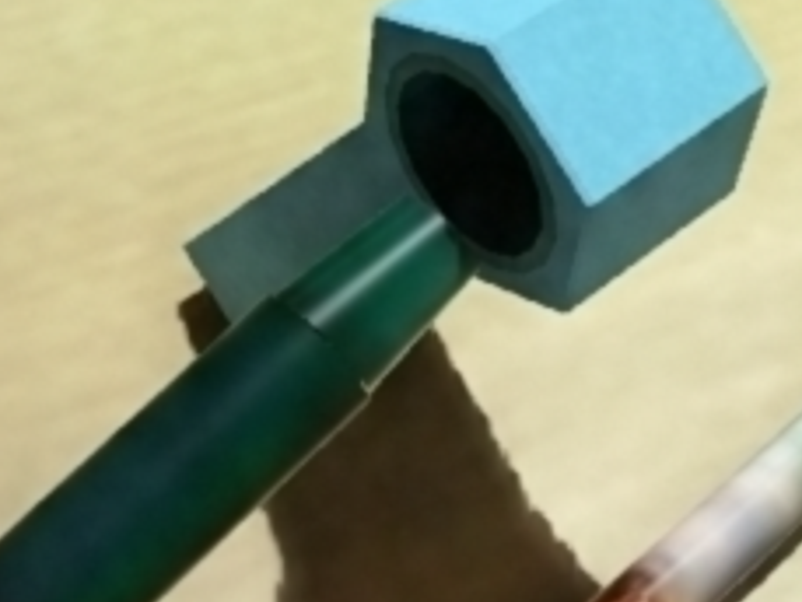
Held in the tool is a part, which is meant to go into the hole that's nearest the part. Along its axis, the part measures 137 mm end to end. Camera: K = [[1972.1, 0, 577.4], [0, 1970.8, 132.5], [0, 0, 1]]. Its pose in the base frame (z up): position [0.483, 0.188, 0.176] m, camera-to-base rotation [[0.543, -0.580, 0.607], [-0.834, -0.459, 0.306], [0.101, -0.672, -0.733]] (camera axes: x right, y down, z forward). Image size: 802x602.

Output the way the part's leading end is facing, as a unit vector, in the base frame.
[0.94, -0.19, 0.30]
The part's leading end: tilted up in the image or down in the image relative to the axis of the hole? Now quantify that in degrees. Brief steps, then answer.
Leading end at (442, 231)
30 mm back along its center line: (163, 490)
If it were straight, that would be at (140, 434)
The difference has a component of 62.9 px down in the image
At about 13.25 px/mm, that's 62.9 / 13.25 = 4.7 mm
Its rear end leans asin(4.7 / 30) = 9° that way, so its leading end points up in the image
Final answer: up, 9°
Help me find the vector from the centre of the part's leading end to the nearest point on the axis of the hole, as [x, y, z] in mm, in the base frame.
[0.0, 0.2, 6.1]
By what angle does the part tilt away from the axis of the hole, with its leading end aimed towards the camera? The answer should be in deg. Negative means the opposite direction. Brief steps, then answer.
If it were straight, the part would be seen about 63° from end-on
It's seen about 78° from end-on
Its rear end leans 78 - 63 = 15° farther from the camera, so its leading end points closer to the camera
Final answer: 15
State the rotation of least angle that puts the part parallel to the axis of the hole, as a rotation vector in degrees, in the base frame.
[4, 17, -1]
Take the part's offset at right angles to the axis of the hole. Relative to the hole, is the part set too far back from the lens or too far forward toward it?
Too far back from the lens, 5.2 mm.
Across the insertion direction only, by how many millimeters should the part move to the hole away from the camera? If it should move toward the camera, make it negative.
-5.2 mm
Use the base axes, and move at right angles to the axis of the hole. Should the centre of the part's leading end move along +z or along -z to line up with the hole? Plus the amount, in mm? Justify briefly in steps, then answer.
Move down in the image ≈ -3.3 mm, along [-0.18, -0.84, -0.51]
Move farther from the camera ≈ -5.2 mm, along [0.11, 0.50, -0.86]
z: -3.3 × -0.51 + -5.2 × -0.86 = 6.2 mm
Final answer: +z, 6.2 mm
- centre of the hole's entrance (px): (467, 165)
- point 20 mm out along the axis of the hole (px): (271, 293)
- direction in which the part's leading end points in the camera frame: [0.70, -0.65, 0.29]
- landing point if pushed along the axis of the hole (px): (465, 215)
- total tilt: 17°
